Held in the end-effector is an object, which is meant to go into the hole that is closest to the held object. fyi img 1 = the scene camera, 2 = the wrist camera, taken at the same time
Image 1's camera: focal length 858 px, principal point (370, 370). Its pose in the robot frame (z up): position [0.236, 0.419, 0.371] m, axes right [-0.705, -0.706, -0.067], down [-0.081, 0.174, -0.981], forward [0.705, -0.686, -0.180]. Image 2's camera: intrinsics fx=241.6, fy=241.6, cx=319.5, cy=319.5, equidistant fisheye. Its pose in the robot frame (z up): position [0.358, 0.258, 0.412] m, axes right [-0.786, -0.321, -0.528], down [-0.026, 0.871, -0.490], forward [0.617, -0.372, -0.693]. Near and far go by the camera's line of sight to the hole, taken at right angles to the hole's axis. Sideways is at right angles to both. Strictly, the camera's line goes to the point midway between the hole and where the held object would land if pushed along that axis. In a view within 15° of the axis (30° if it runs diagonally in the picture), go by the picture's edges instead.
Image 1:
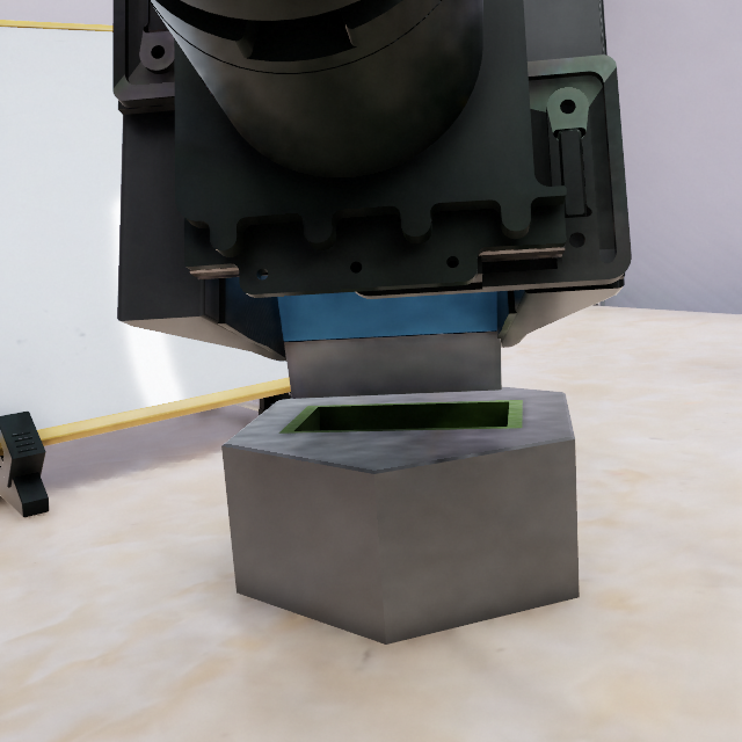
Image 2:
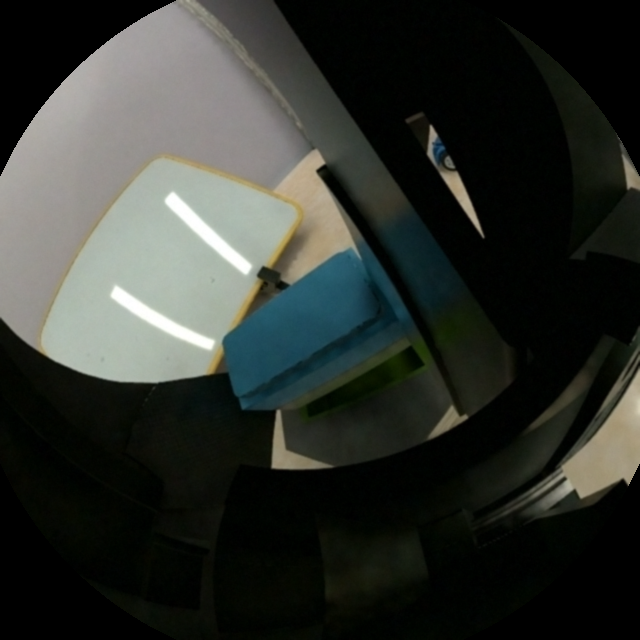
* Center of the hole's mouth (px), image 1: (405, 415)
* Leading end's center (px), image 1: (398, 371)
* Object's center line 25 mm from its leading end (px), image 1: (392, 298)
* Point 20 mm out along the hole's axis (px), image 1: (401, 353)
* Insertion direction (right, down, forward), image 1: [0.07, 0.98, 0.18]
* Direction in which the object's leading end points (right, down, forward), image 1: [0.09, 0.90, 0.43]
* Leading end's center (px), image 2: (336, 351)
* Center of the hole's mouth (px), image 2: (354, 366)
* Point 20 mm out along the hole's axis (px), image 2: (335, 351)
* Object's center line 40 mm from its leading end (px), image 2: (290, 329)
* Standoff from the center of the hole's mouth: 13 mm
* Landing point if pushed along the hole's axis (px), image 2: (348, 361)
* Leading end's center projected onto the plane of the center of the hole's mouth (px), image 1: (400, 412)
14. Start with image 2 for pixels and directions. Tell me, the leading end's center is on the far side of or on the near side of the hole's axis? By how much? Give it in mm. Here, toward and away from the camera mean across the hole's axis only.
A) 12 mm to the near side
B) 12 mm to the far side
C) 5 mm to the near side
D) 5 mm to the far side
D
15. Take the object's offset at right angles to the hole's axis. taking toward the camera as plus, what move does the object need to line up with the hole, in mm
+5 mm
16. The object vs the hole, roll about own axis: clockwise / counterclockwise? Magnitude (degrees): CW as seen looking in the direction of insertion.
Counterclockwise, 4°
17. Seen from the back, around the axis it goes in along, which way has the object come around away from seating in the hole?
Counterclockwise
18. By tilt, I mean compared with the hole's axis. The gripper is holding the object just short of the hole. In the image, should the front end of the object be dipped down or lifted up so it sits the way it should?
down
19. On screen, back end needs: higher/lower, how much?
Higher, 6°
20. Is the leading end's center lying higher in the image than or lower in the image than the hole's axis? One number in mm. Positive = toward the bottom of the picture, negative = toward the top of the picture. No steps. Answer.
0
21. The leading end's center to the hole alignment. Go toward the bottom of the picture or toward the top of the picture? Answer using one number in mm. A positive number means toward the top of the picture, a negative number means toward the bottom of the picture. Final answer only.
0
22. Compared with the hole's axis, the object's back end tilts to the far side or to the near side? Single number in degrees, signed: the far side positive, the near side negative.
-14
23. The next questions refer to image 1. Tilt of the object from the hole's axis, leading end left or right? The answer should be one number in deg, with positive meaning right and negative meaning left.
+1
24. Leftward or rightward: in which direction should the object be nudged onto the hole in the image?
Rightward
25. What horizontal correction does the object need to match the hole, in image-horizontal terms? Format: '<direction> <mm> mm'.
right 1 mm
